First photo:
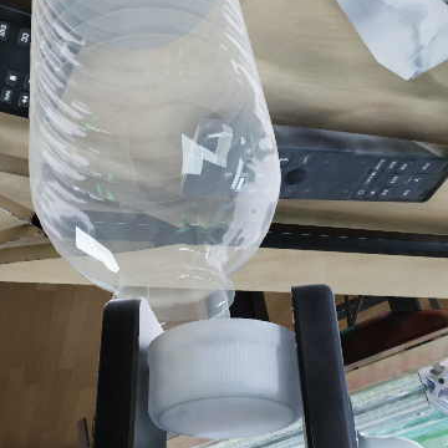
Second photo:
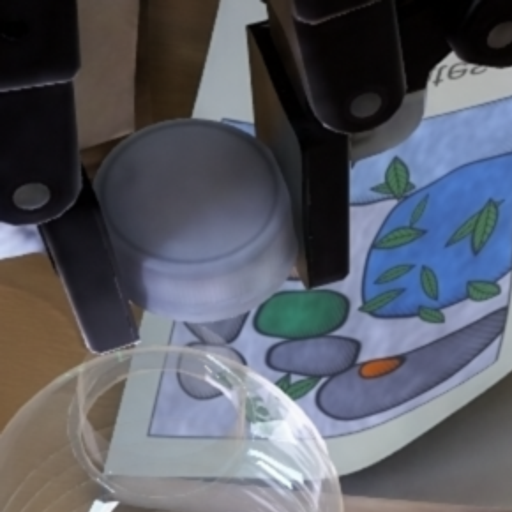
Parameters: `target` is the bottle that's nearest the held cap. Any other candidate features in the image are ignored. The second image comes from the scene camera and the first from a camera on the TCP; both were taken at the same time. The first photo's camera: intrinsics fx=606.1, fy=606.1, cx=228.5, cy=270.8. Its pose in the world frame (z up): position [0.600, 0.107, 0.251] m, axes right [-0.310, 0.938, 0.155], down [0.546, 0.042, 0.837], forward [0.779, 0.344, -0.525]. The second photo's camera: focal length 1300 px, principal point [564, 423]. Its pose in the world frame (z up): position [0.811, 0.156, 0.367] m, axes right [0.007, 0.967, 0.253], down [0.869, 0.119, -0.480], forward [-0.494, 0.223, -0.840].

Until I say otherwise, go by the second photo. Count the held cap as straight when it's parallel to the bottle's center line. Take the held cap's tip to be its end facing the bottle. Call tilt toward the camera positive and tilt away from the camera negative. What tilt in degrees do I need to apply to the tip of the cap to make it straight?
+2.7°
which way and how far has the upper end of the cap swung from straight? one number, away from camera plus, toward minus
-2.7°
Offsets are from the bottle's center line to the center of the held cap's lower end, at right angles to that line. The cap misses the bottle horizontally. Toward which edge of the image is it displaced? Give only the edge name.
right
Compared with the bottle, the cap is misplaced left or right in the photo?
Right
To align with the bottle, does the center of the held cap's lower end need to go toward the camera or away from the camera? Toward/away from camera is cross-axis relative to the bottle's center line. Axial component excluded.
toward
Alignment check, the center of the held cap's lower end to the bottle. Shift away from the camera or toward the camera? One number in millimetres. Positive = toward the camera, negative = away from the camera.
18.5
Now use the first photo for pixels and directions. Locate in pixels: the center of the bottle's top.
[173, 306]
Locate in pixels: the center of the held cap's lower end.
[226, 352]
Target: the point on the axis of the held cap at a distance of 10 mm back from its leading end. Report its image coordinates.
[227, 406]
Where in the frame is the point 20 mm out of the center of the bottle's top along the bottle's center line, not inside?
[184, 391]
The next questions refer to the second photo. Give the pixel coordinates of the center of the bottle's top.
[163, 417]
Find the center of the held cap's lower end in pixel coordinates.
[200, 239]
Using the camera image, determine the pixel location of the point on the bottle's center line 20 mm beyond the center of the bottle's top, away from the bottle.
[162, 348]
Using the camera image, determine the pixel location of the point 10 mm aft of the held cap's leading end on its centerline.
[193, 199]
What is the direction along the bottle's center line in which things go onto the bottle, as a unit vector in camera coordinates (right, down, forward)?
[-0.25, 0.48, 0.84]
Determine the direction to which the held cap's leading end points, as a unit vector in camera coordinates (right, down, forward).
[-0.15, 0.44, 0.89]
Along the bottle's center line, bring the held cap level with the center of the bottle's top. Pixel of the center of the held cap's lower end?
[198, 316]
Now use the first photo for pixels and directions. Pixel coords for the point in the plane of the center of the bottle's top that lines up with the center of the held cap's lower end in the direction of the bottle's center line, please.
[210, 258]
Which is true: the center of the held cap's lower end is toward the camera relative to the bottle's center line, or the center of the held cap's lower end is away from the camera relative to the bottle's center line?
toward
